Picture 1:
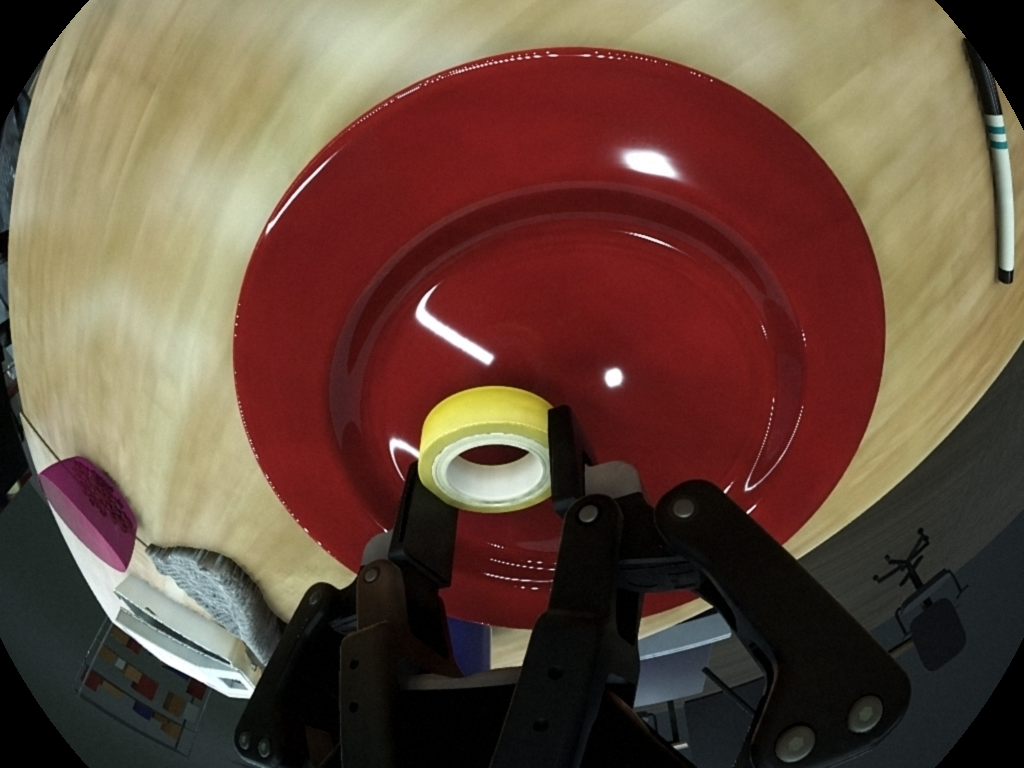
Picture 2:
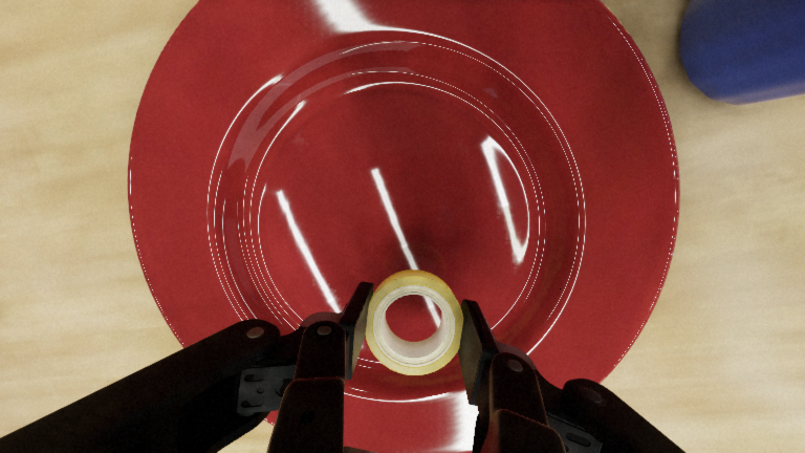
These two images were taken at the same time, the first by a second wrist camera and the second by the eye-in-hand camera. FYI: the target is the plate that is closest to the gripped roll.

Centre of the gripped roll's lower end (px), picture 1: (493, 438)
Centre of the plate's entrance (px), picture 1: (580, 466)
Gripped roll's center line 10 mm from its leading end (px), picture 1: (494, 463)
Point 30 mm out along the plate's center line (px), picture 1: (590, 532)
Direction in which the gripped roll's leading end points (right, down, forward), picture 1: [-0.06, -0.66, 0.75]
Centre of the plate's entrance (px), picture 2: (386, 247)
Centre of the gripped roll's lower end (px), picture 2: (413, 313)
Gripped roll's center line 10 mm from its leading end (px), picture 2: (413, 321)
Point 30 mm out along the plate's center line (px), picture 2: (376, 271)
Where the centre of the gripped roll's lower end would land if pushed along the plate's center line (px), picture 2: (413, 307)
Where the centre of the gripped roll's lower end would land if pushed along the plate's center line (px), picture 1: (494, 426)
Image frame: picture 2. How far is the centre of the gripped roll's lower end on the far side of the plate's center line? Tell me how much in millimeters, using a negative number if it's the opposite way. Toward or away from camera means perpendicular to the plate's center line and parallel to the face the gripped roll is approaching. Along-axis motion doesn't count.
29.7
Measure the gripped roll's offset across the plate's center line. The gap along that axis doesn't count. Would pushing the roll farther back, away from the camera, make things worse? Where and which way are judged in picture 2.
Yes
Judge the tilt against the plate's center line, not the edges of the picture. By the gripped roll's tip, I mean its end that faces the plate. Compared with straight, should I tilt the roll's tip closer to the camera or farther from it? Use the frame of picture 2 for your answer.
Closer to the camera.
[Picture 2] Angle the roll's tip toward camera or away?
toward
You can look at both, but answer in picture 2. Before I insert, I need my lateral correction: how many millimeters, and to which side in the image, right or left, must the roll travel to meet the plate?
19.2 mm, left
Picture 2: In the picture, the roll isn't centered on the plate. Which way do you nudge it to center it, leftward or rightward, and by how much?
Leftward, 19.2 mm
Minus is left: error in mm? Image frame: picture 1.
-29.2 mm
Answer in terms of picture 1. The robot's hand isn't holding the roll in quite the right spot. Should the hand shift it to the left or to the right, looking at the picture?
It should shift it to the right.
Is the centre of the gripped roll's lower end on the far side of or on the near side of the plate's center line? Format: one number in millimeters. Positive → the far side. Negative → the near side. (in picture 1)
-20.1
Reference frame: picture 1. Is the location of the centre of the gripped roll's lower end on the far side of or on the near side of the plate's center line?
Near side
